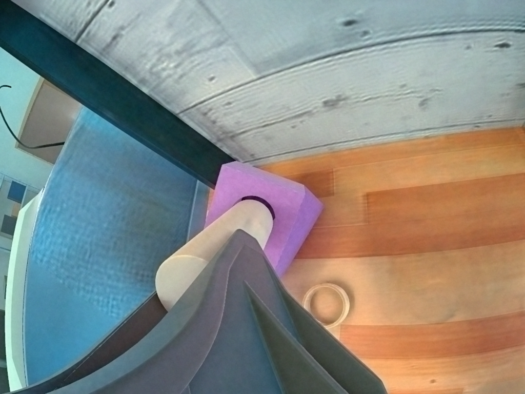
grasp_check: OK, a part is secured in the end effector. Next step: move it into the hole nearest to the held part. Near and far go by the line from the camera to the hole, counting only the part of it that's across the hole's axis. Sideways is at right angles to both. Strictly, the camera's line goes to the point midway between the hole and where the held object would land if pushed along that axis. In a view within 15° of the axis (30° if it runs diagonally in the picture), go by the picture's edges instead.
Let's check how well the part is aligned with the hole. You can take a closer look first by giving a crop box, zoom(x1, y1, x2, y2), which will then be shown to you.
zoom(210, 170, 310, 270)
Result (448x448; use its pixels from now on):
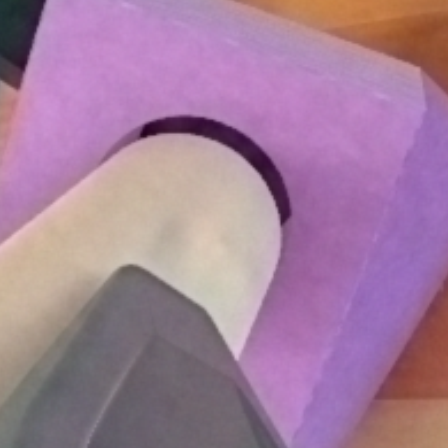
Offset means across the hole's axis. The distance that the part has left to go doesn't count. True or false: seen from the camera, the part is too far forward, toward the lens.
False
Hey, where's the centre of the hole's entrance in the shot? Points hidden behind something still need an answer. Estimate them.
[188, 217]
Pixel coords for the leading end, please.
[181, 231]
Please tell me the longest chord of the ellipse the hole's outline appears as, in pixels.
207
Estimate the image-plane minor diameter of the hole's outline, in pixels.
194
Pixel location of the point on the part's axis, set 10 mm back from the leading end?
[166, 251]
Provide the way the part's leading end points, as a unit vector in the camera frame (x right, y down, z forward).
[0.16, -0.18, 0.97]
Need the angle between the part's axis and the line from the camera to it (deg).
20
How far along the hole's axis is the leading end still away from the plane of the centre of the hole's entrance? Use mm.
2.0 mm
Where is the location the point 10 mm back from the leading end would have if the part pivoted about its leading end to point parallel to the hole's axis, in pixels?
[167, 253]
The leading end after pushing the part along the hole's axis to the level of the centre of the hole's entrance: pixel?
[183, 227]
